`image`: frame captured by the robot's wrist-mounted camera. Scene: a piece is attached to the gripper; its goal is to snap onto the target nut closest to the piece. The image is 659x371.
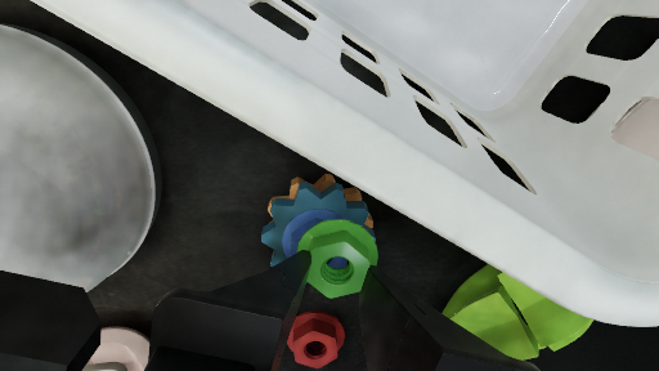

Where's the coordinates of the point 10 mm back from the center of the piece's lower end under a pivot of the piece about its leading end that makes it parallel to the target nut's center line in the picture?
[338, 268]

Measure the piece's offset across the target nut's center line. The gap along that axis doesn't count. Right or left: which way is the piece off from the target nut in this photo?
It's off to the right.

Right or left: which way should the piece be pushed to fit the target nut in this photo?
It should be pushed to the left.

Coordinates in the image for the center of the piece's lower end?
[337, 254]

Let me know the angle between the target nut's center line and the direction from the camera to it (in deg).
32°

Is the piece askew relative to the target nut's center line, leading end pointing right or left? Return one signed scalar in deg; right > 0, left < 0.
3

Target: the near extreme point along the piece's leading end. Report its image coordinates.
[335, 218]

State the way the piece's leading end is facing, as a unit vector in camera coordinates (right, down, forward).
[0.02, -0.37, 0.93]

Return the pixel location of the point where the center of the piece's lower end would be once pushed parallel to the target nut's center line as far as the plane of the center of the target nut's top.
[336, 247]

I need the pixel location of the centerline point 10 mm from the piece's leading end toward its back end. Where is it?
[337, 267]

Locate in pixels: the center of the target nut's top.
[318, 255]

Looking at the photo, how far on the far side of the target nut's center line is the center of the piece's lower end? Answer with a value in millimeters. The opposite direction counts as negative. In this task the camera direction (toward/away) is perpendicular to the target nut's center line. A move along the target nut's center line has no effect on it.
-4

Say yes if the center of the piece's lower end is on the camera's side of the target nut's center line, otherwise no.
yes

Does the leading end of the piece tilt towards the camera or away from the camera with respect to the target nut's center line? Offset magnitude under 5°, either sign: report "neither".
neither
